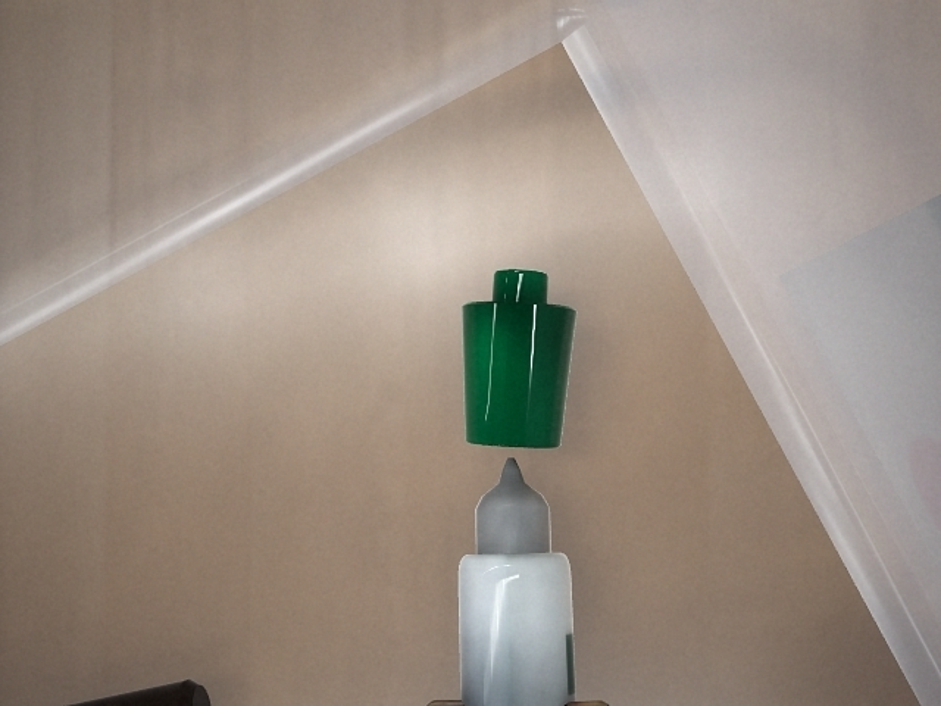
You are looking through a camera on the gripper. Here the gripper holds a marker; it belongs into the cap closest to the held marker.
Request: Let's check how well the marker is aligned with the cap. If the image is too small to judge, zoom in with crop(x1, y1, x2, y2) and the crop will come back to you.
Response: crop(350, 306, 750, 706)
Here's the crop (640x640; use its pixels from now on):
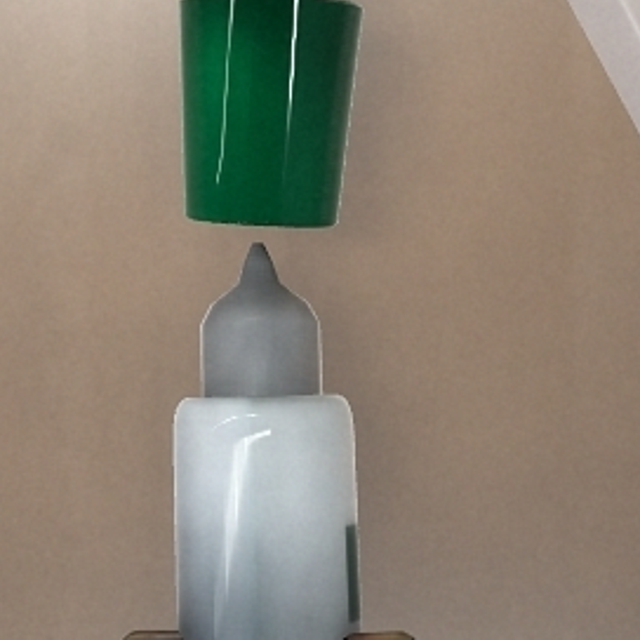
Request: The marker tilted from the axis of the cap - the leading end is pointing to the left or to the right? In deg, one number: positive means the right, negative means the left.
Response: -5
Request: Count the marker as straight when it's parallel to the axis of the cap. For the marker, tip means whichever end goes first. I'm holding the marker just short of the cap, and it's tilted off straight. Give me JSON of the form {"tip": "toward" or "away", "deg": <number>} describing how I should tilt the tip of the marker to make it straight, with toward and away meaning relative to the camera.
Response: {"tip": "toward", "deg": 9}
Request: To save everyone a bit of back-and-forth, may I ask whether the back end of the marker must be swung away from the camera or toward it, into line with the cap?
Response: Away
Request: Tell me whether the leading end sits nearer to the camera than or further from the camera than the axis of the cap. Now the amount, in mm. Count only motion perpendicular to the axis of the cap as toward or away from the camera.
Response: Hard to tell from this view: somewhere between 1.0 mm nearer and 18.0 mm further. A closer look or another angle would help.
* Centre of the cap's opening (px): [260, 221]
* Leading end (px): [257, 243]
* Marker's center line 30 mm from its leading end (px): [267, 554]
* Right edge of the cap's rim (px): [330, 225]
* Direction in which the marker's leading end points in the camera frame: [-0.02, -0.98, 0.20]
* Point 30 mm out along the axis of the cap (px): [245, 529]
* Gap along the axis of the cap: 2.3 mm
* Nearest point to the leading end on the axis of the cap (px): [259, 245]
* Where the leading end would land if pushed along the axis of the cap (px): [258, 220]
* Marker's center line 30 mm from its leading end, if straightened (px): [242, 545]
